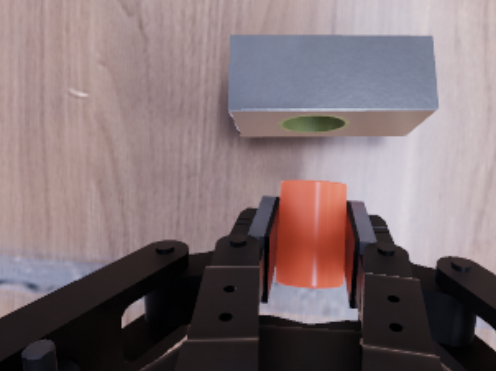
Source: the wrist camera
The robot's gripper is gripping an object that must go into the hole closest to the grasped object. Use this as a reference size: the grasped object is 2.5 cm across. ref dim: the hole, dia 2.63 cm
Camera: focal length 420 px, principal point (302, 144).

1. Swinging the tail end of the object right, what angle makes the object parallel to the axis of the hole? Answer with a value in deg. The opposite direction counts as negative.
+4

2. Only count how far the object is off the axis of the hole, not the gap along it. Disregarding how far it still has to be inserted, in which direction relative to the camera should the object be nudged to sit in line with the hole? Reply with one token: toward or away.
away

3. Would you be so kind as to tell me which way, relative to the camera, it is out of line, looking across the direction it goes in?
Toward the camera

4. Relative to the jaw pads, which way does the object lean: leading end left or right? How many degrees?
0 deg
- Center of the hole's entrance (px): (313, 124)
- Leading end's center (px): (313, 183)
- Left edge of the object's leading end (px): (280, 182)
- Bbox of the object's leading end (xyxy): [280, 179, 347, 186]
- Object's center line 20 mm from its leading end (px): (311, 238)
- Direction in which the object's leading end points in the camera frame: [0.05, -0.98, 0.18]
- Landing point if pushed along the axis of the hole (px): (312, 115)
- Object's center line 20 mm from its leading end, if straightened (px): (314, 238)
